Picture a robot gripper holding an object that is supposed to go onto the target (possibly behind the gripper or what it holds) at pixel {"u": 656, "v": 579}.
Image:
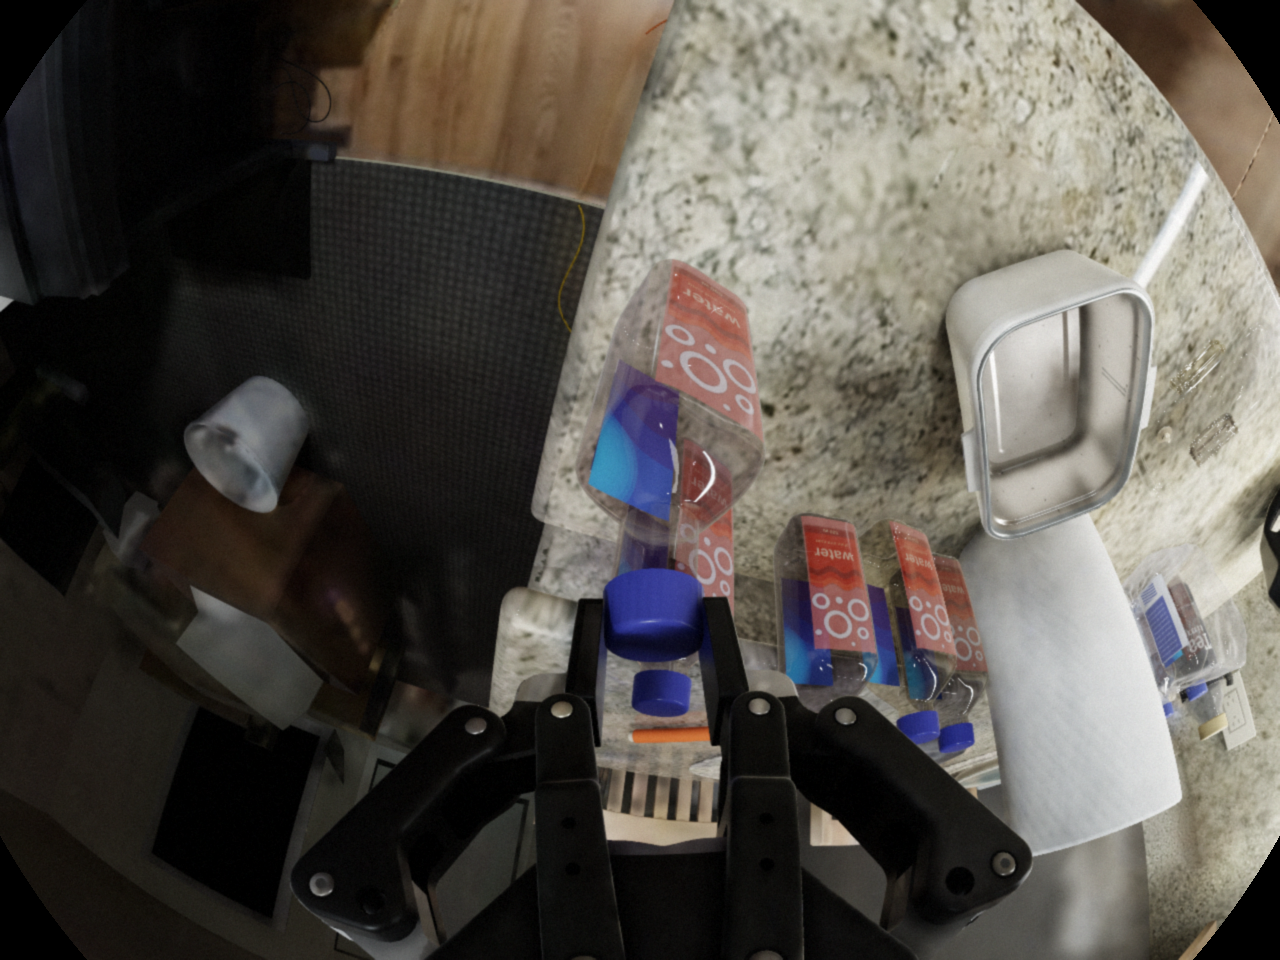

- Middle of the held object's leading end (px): (653, 595)
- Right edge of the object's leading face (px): (704, 595)
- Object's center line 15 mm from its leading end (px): (654, 639)
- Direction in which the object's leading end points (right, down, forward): [0.00, -0.74, 0.67]
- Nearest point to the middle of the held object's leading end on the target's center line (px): (654, 595)
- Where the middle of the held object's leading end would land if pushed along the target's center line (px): (655, 579)
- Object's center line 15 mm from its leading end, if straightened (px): (648, 639)
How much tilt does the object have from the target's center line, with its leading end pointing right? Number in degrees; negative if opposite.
-6
